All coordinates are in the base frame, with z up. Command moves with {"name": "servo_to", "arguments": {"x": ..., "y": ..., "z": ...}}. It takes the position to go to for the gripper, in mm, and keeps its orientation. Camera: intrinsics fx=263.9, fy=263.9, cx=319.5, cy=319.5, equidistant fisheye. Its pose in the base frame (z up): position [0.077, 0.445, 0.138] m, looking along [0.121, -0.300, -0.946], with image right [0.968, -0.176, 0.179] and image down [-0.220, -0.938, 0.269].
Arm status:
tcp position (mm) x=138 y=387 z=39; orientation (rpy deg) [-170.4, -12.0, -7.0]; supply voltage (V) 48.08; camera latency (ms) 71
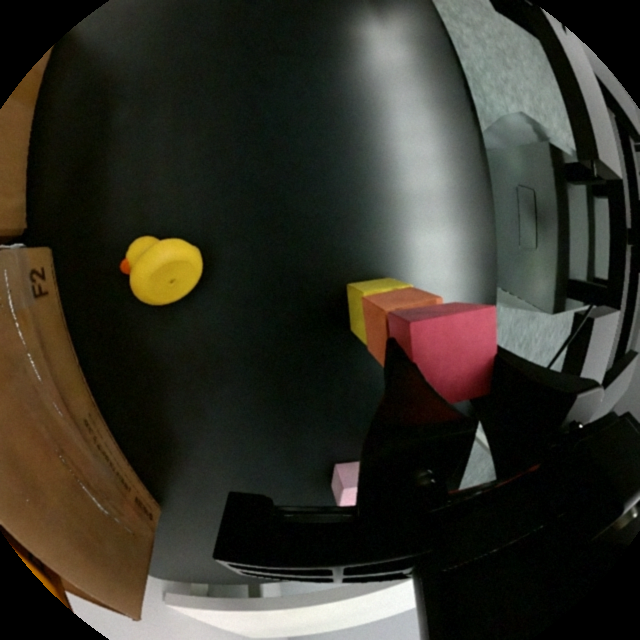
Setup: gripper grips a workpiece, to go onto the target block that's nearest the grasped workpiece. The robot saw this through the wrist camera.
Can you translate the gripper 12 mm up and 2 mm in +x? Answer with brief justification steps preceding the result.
Now at x=138 y=387 z=39
Move by x=2 y=0 z=12
x: 138 + 2 = 140
y: 387 + 0 = 387
z: 39 + 12 = 51
Answer: {"name": "servo_to", "arguments": {"x": 140, "y": 387, "z": 51}}
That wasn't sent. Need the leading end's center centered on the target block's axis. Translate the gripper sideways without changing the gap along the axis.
{"name": "servo_to", "arguments": {"x": 138, "y": 387, "z": 39}}
